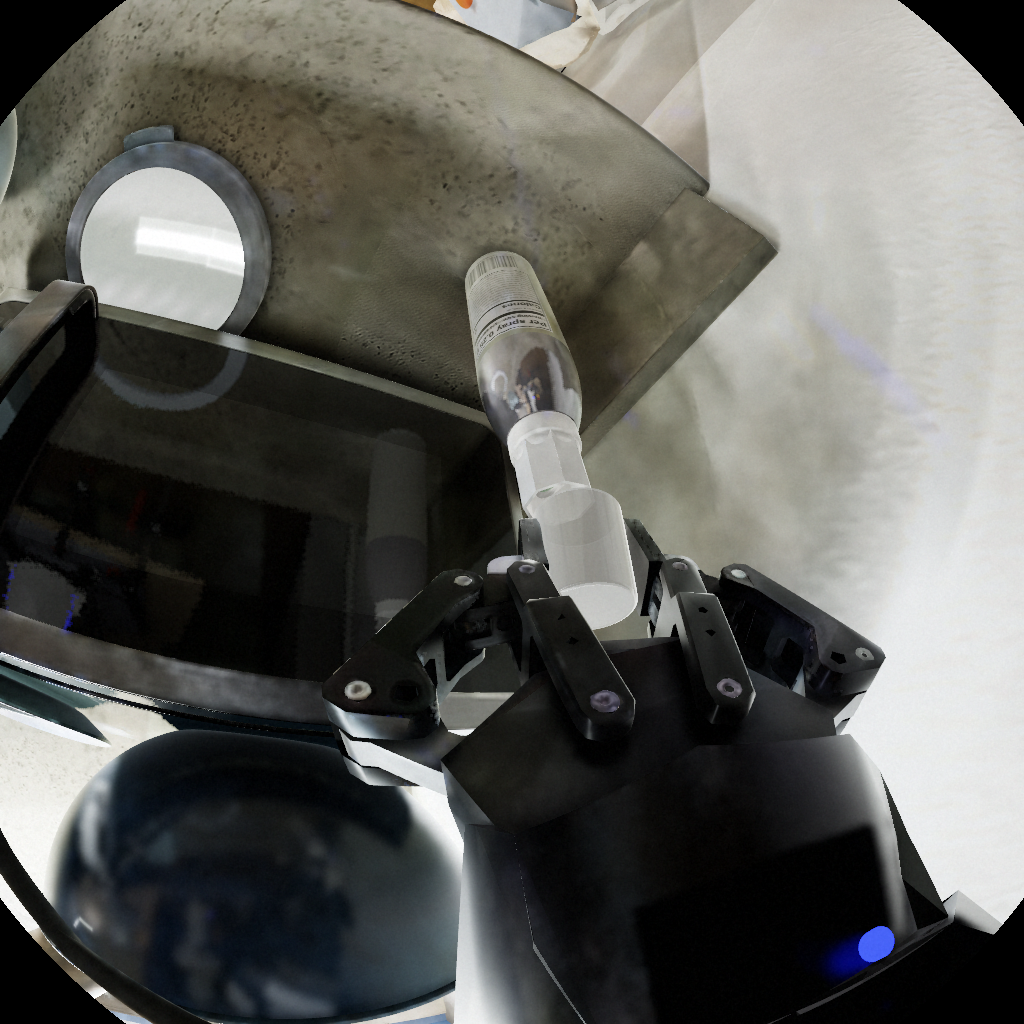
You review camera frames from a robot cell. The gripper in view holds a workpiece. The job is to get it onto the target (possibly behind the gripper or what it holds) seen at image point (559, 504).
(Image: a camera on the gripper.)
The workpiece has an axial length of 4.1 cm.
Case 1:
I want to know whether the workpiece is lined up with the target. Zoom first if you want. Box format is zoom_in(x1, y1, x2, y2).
zoom_in(450, 430, 650, 630)
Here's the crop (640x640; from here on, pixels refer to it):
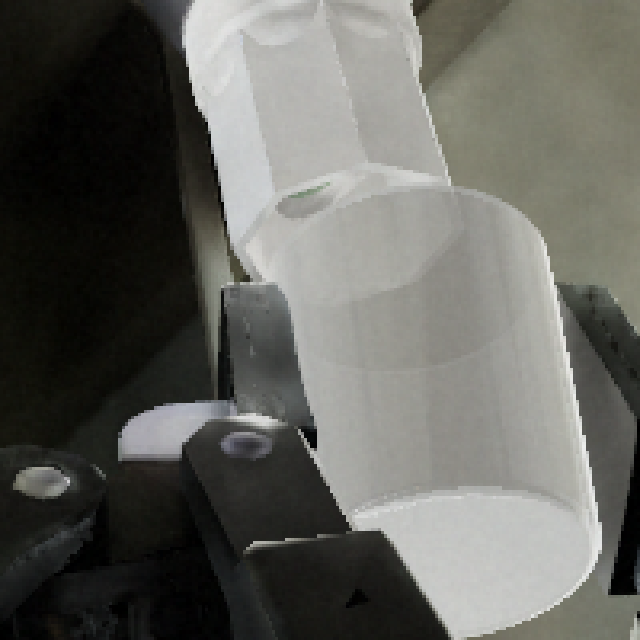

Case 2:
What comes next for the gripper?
Tilt the workpiece's rear end 5° right and 8° away from the camera, pivoting on its leading end. Shift the workpiece 5 mm left. Then guide it straight on.
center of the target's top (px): (350, 238)
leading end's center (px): (406, 286)
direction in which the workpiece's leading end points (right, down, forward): [-0.02, -0.74, 0.67]
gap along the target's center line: 8 mm
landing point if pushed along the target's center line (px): (393, 236)
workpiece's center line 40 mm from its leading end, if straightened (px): (483, 582)
